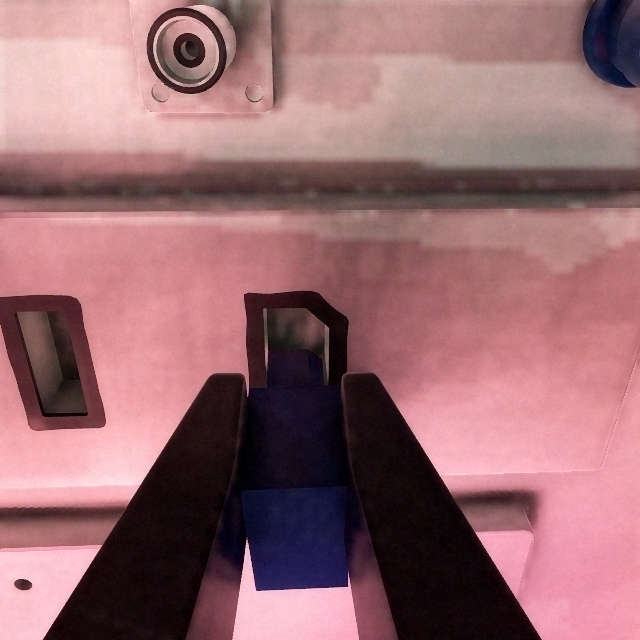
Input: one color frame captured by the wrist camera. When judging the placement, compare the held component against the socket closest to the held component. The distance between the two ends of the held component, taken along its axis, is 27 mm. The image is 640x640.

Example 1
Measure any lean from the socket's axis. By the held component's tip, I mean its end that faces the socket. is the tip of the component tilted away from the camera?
no
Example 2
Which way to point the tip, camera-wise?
Away from the camera.
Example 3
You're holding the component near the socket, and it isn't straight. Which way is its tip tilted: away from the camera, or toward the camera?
toward
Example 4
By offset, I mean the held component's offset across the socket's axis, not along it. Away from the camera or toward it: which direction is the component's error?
Away from the camera.
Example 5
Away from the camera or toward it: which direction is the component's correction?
Toward the camera.
